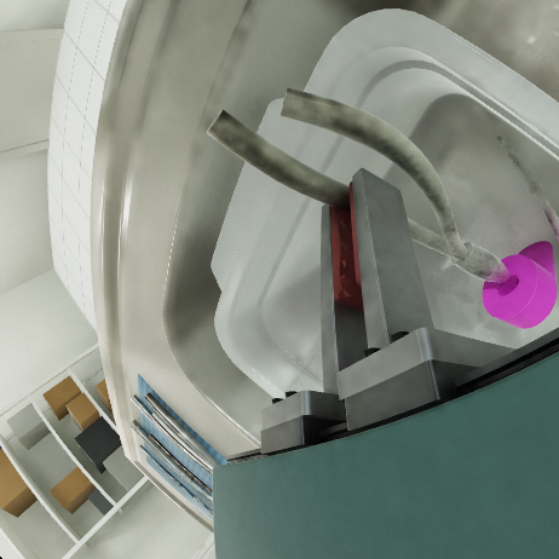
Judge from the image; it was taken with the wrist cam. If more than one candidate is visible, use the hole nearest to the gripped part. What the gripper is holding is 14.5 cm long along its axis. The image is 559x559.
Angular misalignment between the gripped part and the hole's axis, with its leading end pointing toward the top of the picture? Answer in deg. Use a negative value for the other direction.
0.8
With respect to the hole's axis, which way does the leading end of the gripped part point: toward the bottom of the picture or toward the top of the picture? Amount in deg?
0.8 degrees up
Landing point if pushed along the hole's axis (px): (515, 284)
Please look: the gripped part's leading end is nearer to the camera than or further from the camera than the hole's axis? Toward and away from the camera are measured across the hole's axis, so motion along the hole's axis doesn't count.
Nearer
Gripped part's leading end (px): (504, 277)
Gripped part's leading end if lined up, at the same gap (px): (496, 279)
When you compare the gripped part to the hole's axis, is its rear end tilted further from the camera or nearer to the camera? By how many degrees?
6.4 degrees nearer
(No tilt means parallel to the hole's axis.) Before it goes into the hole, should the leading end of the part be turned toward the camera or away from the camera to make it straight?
toward
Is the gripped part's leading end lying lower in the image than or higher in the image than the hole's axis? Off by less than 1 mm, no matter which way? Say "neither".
Higher
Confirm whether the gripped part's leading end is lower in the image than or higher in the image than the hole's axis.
Higher
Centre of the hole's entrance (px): (508, 285)
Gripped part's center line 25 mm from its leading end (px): (474, 260)
